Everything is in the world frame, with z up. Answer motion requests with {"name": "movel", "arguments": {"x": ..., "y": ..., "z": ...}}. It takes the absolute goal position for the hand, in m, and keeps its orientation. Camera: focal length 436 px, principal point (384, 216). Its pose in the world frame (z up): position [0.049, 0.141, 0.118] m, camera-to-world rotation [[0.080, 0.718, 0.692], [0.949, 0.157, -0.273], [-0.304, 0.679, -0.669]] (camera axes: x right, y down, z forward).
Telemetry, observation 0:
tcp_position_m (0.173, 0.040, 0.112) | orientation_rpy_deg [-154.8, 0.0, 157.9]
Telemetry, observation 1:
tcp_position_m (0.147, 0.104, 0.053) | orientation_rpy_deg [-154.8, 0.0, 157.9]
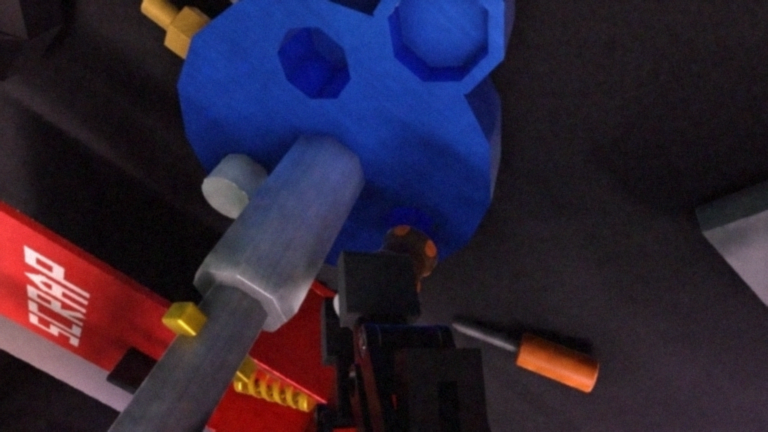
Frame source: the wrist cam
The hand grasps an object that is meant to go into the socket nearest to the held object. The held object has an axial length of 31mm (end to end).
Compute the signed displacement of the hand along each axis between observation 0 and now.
(-0.026, 0.064, -0.059)
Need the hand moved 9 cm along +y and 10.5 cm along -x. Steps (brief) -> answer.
Now at (0.147, 0.104, 0.053)
Move by (-0.105, 0.090, 0.000)
x: 0.147 - 0.105 = 0.042
y: 0.104 + 0.090 = 0.194
z: 0.053 + 0.000 = 0.053
So: {"name": "movel", "arguments": {"x": 0.042, "y": 0.194, "z": 0.053}}
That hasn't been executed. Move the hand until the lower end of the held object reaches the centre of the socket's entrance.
{"name": "movel", "arguments": {"x": 0.146, "y": 0.101, "z": 0.047}}
